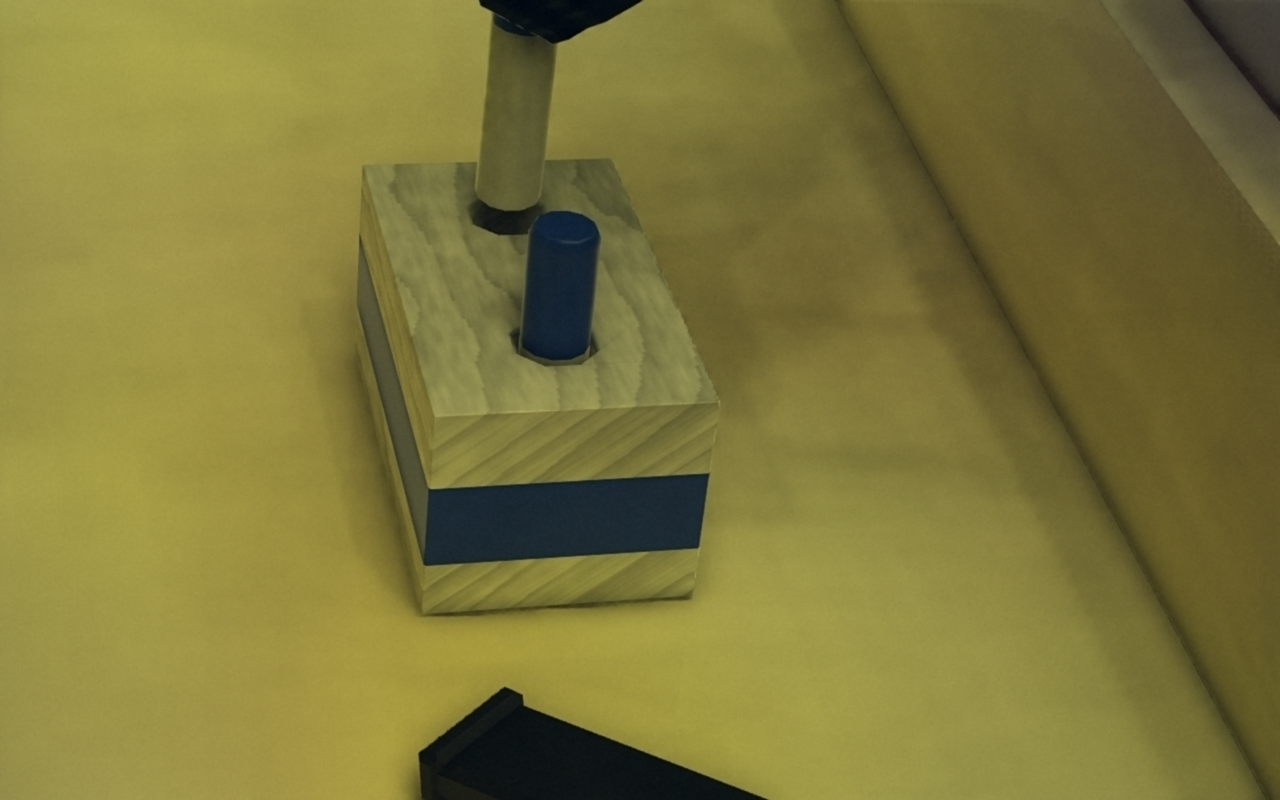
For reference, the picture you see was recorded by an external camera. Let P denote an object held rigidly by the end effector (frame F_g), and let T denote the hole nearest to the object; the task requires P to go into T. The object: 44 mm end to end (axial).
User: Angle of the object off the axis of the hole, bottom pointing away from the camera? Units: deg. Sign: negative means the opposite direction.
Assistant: 3
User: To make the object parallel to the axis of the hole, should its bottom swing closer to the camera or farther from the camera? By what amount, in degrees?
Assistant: 3° closer
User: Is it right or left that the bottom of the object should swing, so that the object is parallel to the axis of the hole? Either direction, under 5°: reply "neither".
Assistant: neither
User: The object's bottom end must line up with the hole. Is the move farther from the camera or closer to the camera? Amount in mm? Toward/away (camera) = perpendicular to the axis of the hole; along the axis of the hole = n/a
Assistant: 0.3 mm closer
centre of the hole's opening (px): [508, 213]
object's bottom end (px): [507, 194]
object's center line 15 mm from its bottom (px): [517, 99]
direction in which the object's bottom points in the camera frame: [-0.12, 0.79, 0.60]
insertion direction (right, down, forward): [-0.10, 0.82, 0.56]
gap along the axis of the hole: 2.9 mm
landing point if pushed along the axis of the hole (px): [506, 212]
